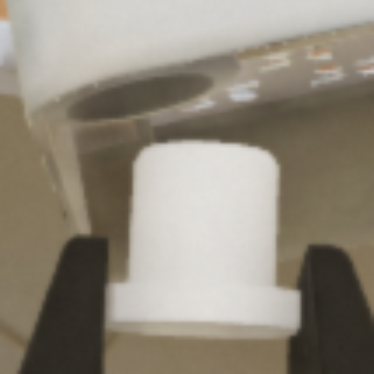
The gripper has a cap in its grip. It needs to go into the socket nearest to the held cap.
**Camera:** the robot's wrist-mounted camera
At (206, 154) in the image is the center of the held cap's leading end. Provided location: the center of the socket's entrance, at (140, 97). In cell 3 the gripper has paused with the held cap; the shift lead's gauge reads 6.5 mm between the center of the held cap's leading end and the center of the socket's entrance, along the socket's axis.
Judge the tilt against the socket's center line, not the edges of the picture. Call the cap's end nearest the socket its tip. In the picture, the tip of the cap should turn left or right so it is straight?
left
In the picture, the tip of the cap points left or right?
right
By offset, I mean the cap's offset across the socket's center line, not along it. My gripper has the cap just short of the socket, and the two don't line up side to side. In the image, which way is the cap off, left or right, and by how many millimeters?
Right, 4.7 mm
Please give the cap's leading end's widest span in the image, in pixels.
144 px
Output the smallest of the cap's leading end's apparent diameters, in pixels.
26 px
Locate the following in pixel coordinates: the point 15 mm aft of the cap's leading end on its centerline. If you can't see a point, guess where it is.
(200, 320)
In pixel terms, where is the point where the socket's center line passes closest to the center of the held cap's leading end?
(155, 166)
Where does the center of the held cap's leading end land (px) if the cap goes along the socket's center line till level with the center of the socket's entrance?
(191, 85)
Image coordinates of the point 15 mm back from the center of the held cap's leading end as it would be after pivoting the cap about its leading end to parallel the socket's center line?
(243, 316)
